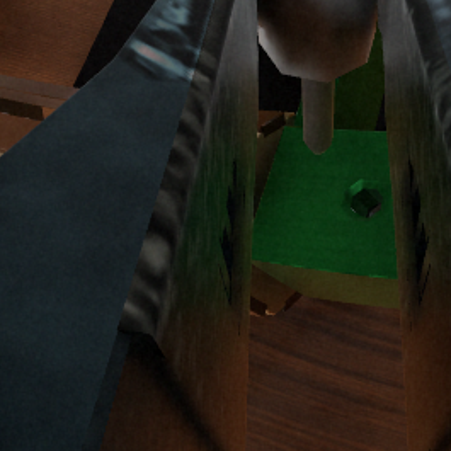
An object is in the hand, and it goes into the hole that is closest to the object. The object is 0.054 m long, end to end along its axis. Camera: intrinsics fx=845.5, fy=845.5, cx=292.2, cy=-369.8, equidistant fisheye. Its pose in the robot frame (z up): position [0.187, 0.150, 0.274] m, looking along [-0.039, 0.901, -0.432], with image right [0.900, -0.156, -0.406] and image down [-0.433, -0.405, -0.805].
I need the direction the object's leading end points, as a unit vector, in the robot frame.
[-0.38, 0.04, -0.92]

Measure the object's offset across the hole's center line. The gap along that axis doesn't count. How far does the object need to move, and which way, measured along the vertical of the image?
1.6 mm toward the bottom

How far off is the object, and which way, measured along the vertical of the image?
1.6 mm toward the top

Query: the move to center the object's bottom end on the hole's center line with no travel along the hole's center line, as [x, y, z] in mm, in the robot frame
[0.0, -1.6, 0.0]

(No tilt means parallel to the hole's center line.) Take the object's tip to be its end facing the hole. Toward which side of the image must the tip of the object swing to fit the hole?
Right

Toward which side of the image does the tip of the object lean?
Left

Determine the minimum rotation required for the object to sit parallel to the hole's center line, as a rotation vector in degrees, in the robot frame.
[-2, -23, 0]

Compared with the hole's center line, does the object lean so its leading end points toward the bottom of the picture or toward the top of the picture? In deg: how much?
Down, 1.6 degrees

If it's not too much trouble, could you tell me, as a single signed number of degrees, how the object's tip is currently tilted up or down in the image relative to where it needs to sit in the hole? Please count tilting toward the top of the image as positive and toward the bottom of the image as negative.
-1.6°

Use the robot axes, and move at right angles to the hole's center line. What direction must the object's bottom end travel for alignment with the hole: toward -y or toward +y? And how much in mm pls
-y, 1.6 mm
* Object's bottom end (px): (318, 150)
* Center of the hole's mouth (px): (364, 200)
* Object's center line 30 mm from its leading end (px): (318, 45)
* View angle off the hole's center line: 29.6 degrees
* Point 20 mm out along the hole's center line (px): (318, 157)
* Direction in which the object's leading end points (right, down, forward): [0.02, 0.89, 0.45]
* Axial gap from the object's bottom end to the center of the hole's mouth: 19.5 mm
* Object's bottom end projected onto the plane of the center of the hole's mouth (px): (362, 192)
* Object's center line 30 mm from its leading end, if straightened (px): (229, 60)
